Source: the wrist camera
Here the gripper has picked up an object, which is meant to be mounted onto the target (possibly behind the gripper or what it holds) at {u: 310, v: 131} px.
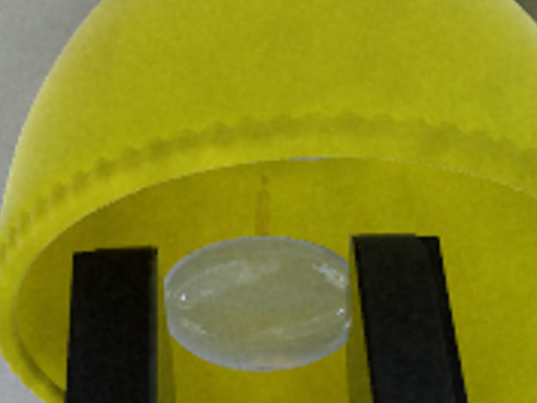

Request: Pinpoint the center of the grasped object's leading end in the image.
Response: [261, 275]
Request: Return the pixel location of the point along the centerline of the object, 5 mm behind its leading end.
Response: [264, 327]
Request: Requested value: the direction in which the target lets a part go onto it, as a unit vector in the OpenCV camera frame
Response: [0.03, -0.71, 0.71]
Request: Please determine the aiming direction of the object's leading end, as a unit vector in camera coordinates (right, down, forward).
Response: [0.02, -0.78, 0.63]
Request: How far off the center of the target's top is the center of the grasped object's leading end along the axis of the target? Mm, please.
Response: 19 mm
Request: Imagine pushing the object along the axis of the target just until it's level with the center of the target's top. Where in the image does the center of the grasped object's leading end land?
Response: [255, 108]
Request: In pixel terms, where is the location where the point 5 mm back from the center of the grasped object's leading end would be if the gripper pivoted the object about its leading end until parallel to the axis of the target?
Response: [263, 324]
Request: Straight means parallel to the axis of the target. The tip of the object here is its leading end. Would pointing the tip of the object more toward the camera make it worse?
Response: Yes
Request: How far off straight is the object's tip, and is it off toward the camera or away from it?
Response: 6°, toward the camera
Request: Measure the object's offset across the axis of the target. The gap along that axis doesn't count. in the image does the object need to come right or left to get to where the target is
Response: right
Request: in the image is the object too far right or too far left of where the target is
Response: too far left
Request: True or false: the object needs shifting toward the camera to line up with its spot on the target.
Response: False
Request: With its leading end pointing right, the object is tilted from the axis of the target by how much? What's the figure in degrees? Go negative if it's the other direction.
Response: 0
